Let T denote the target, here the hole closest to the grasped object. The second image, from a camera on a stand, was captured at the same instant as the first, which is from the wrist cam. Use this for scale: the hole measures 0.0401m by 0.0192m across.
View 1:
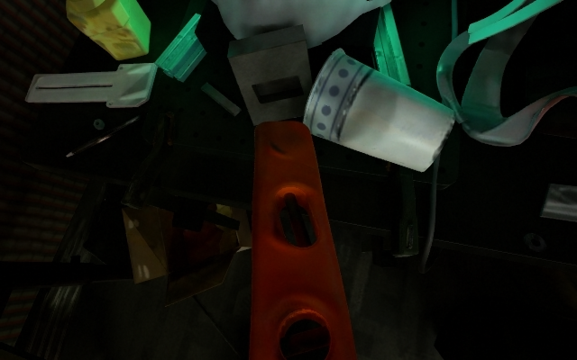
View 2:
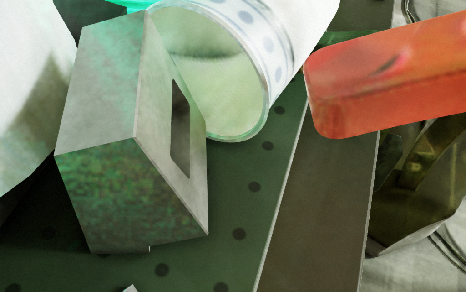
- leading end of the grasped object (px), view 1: [282, 129]
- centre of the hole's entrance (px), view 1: [278, 90]
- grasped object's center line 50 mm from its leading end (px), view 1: [287, 185]
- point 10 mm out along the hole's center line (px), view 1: [278, 97]
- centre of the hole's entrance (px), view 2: [181, 127]
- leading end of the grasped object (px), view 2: [307, 97]
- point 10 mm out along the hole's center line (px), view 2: [205, 122]
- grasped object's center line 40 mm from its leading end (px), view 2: [421, 69]
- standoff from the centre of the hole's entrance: 0.049 m
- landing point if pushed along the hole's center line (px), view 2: [181, 126]
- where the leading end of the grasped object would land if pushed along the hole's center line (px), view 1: [279, 90]

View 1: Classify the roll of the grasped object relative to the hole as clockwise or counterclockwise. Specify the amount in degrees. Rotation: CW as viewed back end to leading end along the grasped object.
clockwise, 13 degrees

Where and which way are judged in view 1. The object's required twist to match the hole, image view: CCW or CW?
CCW

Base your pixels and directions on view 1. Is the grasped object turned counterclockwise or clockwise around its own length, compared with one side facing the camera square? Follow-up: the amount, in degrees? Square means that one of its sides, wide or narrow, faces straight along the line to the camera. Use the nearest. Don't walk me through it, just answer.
clockwise, 5 degrees
